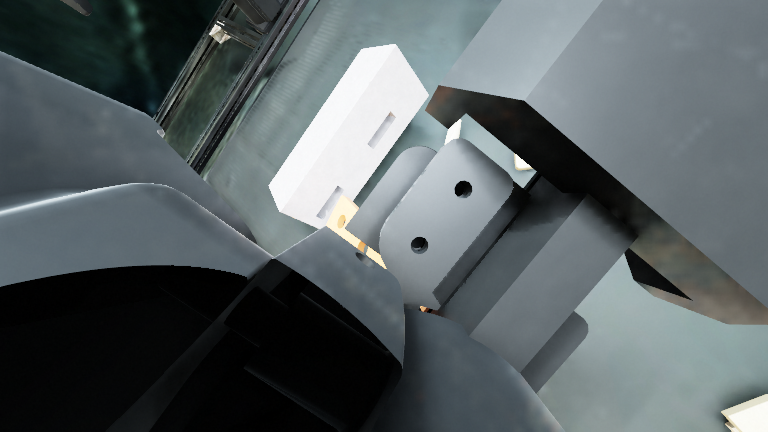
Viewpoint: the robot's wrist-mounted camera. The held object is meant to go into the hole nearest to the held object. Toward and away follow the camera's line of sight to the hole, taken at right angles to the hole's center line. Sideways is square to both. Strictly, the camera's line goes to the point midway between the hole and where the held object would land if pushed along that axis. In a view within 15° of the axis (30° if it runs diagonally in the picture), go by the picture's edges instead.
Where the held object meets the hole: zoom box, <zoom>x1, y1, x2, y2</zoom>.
<zoom>290, 150, 420, 280</zoom>
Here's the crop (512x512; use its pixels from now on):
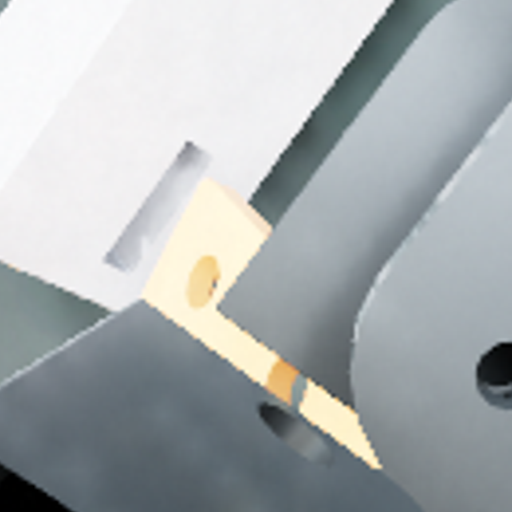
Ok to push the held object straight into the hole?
No. Roll the held object 8.3 degrees clockwise, as seen from its tail end. Then push it straight in.
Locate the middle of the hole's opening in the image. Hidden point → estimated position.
(158, 208)
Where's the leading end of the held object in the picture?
(182, 240)
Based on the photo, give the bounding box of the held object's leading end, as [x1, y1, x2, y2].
[138, 175, 227, 302]
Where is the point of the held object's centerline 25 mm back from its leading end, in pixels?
(229, 299)
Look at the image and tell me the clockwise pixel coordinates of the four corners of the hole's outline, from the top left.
(187, 139), (215, 156), (130, 275), (101, 261)
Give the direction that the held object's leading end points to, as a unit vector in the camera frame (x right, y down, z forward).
[-0.50, -0.46, 0.73]
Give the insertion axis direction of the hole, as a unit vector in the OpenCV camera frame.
[-0.51, -0.46, 0.73]
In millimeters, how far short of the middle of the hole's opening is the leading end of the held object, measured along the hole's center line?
15.0 mm
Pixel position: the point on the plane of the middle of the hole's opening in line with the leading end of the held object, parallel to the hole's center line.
(158, 210)
